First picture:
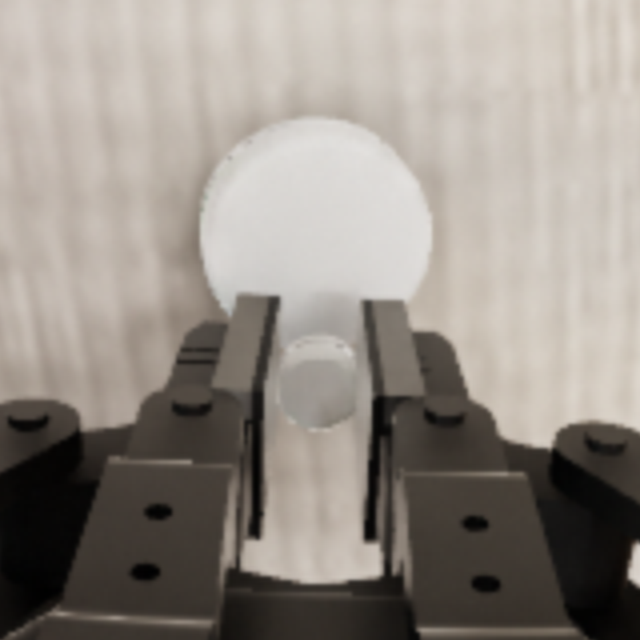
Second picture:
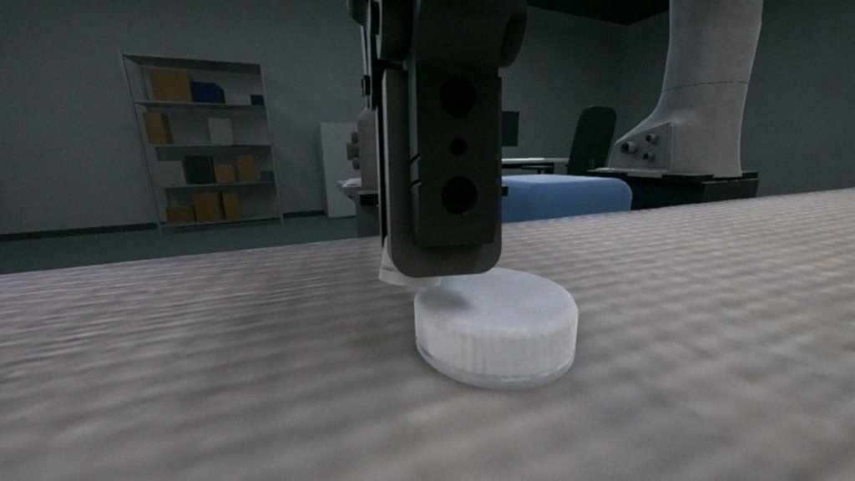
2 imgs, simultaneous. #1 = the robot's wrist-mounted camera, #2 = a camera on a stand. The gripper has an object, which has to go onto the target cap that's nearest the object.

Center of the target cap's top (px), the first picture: (321, 249)
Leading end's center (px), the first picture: (318, 375)
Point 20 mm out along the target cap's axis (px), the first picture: (343, 297)
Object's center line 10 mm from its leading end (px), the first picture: (317, 394)
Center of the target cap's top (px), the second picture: (493, 291)
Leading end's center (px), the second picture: (409, 280)
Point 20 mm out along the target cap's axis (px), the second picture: (496, 209)
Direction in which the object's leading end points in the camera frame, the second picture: [-0.11, 0.99, 0.04]
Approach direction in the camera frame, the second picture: [0.02, 0.97, 0.25]
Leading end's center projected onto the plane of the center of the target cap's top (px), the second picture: (410, 299)
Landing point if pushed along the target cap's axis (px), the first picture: (314, 362)
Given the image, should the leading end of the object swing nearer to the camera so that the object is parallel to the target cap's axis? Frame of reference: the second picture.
No
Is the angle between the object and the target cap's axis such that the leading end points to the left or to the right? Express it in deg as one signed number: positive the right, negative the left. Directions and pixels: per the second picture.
-6
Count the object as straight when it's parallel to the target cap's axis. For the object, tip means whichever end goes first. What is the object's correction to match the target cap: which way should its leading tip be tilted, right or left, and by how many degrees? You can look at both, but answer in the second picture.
Right, 6 degrees
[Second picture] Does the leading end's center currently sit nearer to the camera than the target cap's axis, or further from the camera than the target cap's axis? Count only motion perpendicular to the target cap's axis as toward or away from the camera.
Nearer
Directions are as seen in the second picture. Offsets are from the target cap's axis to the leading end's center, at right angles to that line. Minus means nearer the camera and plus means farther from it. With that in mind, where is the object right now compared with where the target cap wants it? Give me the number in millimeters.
-6 mm
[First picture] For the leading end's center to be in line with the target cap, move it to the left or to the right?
Right
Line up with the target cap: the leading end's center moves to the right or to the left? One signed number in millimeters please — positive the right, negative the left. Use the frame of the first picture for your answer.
8
